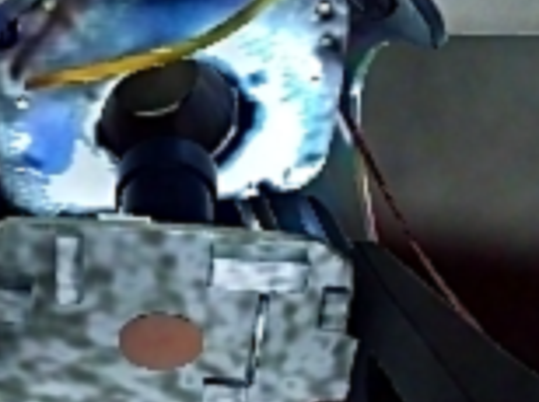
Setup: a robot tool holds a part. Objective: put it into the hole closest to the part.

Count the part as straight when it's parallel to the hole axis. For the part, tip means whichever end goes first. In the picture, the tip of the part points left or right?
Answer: right
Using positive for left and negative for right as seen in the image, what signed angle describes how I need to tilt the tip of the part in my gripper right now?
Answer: 13°
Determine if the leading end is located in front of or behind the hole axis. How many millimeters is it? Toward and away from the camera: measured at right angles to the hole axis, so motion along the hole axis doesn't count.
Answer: 2.3 mm behind
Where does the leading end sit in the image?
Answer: (167, 174)
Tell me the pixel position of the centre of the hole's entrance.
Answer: (170, 119)
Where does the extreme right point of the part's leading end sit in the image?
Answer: (217, 165)
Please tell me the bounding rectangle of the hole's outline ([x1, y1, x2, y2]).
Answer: [100, 58, 238, 176]
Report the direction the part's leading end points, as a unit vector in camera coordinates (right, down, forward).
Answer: [0.04, -0.59, 0.80]
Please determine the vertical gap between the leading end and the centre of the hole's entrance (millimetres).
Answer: 10.7
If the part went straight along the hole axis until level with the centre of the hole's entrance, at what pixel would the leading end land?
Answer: (155, 136)
